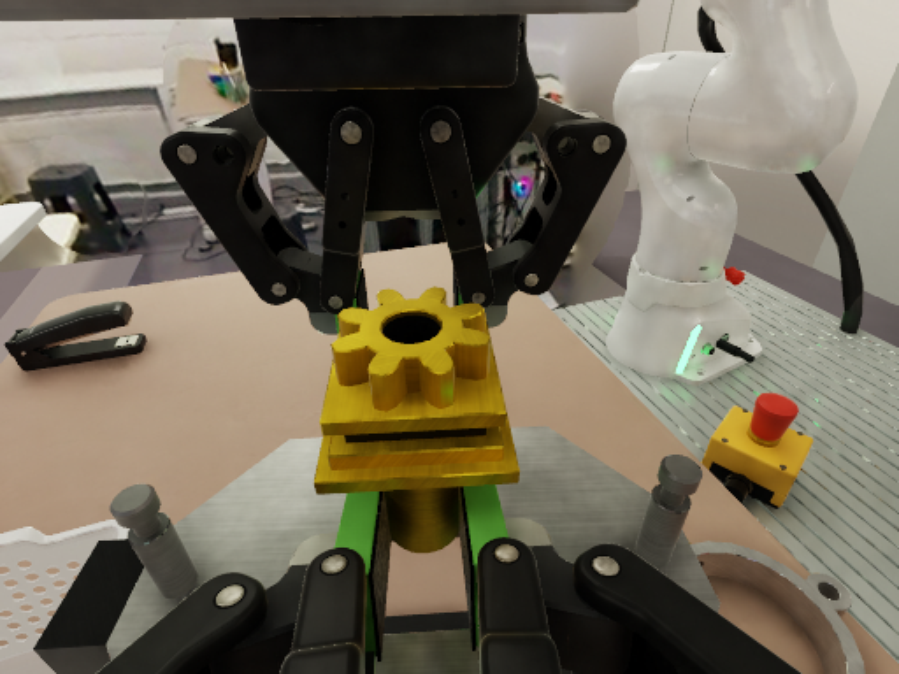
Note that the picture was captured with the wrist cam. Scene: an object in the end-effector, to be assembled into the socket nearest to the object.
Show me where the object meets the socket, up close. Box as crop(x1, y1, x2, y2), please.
crop(100, 134, 640, 674)
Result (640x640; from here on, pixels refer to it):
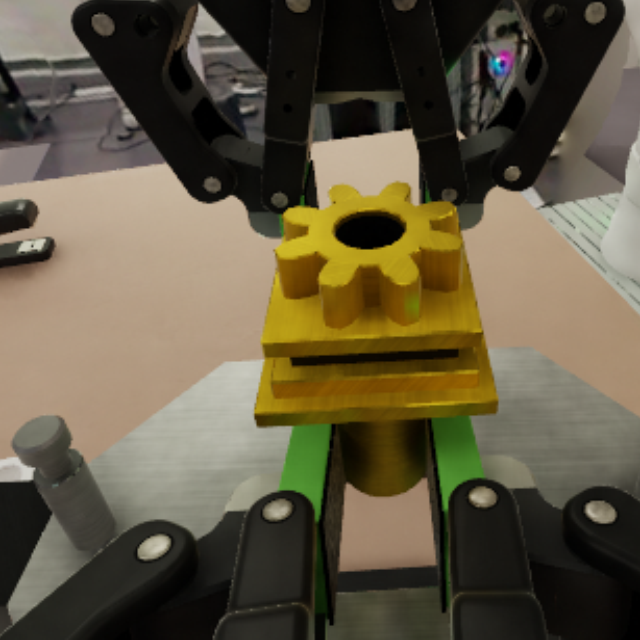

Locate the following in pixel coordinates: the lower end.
(385, 455)

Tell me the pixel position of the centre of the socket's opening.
(379, 513)

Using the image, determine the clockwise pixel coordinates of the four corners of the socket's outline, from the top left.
(312, 454), (445, 446), (461, 584), (296, 595)

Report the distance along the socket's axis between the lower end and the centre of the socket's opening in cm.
1.33 cm

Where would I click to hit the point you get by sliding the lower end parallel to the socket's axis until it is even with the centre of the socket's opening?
(387, 488)

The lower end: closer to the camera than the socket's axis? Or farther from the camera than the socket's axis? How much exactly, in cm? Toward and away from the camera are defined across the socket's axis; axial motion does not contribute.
farther, 0.65 cm

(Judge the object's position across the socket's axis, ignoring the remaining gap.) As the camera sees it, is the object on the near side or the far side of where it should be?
the far side

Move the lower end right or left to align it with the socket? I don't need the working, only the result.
left

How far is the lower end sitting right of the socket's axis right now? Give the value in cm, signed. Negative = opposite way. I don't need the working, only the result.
0.25

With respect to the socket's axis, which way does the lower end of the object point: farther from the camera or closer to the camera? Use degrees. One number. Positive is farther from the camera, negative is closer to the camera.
3
